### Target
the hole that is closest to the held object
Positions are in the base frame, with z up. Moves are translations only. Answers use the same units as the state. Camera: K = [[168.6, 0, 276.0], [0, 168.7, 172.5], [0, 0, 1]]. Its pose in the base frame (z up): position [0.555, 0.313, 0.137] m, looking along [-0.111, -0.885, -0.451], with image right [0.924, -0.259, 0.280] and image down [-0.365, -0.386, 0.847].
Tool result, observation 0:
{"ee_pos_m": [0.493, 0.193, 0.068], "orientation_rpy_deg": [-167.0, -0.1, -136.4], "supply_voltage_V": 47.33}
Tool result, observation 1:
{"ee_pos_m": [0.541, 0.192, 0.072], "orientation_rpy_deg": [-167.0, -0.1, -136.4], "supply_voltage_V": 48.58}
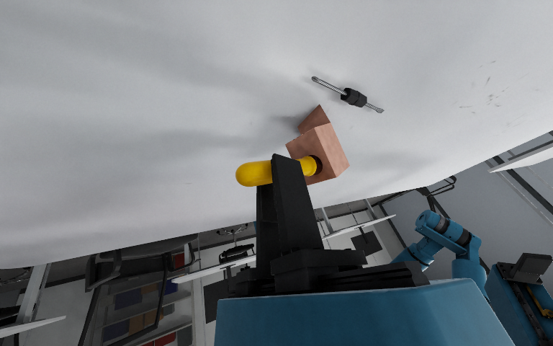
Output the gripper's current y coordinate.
0.192 m
